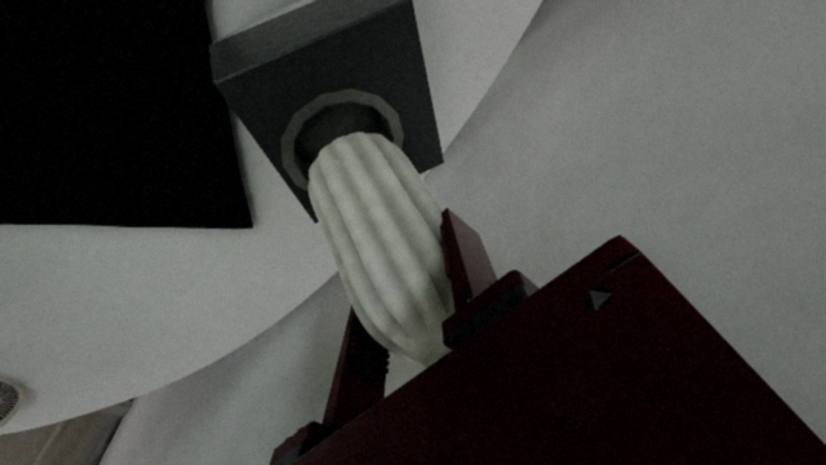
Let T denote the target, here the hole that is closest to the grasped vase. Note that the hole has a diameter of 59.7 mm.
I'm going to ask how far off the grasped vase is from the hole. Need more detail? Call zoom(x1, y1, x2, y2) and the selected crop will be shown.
zoom(160, 50, 510, 400)
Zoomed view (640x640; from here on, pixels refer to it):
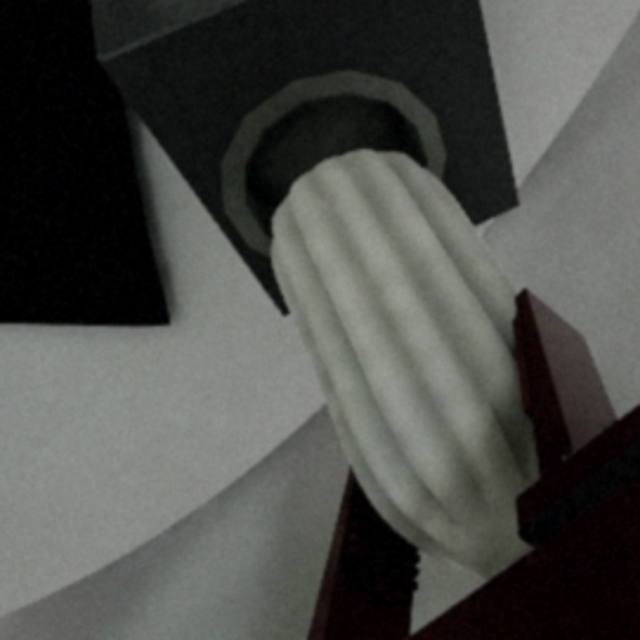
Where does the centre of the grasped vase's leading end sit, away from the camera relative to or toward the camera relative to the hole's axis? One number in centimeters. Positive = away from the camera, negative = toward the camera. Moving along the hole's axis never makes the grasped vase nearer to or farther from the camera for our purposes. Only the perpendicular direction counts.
0.47
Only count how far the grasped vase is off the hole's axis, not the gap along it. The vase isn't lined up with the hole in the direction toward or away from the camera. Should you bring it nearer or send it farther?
Nearer
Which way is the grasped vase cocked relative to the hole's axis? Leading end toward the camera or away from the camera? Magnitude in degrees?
toward, 9 degrees
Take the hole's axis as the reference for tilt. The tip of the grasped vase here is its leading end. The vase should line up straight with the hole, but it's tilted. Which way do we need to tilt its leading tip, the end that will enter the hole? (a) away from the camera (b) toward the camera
a
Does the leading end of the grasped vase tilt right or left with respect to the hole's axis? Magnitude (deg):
left, 2 degrees
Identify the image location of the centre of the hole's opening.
(339, 181)
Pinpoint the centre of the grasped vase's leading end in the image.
(348, 206)
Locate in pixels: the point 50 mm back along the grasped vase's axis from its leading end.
(412, 326)
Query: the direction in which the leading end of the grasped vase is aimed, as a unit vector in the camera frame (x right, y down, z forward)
[-0.45, -0.76, 0.46]
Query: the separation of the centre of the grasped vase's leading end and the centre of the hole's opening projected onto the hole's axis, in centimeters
0.69 cm
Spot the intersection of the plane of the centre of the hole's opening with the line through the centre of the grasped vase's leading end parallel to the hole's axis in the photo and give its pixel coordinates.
(342, 194)
